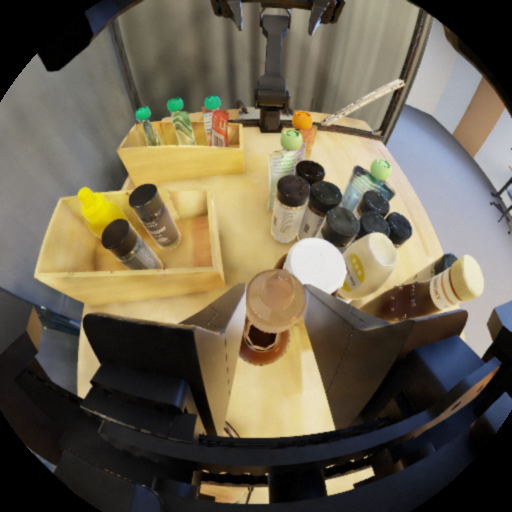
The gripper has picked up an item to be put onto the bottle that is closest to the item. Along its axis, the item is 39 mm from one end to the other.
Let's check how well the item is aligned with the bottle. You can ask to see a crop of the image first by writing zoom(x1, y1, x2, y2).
zoom(200, 250, 340, 390)
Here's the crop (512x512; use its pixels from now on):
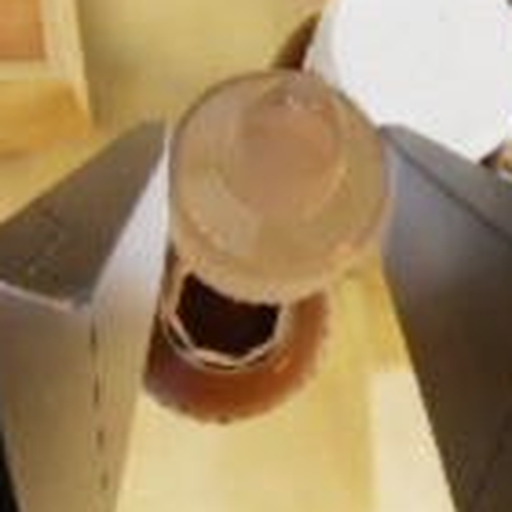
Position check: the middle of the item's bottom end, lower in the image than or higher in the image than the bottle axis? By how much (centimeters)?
Higher, 1.1 cm
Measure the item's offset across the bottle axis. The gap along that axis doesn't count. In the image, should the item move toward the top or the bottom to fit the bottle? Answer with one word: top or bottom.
bottom
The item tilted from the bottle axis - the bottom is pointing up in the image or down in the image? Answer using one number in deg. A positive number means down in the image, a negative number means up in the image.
5
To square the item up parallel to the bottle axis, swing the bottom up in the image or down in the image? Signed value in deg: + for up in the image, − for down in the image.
5
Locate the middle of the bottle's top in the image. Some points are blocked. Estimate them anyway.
[232, 300]
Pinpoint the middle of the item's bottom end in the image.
[266, 205]
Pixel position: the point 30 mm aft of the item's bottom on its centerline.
[295, 123]
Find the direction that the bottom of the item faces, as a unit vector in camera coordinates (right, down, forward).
[-0.03, 0.53, 0.85]
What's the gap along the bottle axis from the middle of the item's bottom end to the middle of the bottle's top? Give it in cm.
Unclear when looking along the axis: about 2.2 to 3.7 cm. A side view would settle it.
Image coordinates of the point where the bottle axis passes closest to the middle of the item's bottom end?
[242, 280]
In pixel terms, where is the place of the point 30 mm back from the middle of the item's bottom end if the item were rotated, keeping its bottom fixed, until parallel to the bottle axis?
[290, 146]
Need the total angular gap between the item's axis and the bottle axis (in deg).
5°
